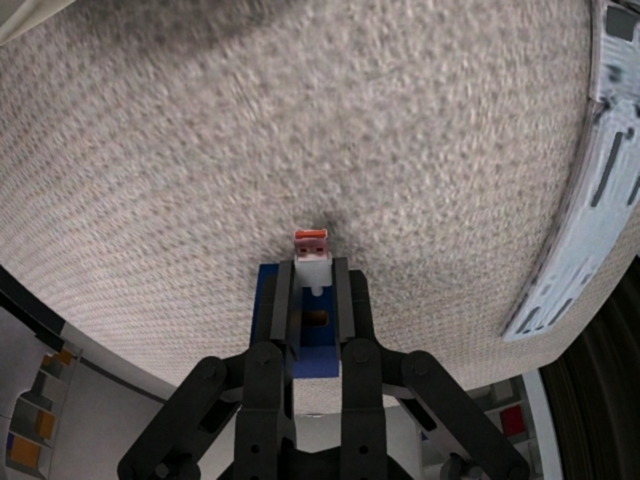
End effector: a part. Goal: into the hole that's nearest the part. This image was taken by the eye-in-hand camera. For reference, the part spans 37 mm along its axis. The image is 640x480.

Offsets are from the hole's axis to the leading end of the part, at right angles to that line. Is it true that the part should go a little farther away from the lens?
No

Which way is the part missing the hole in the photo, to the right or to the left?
It's missing it to the right.

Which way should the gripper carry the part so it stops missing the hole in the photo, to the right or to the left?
It should carry it to the left.
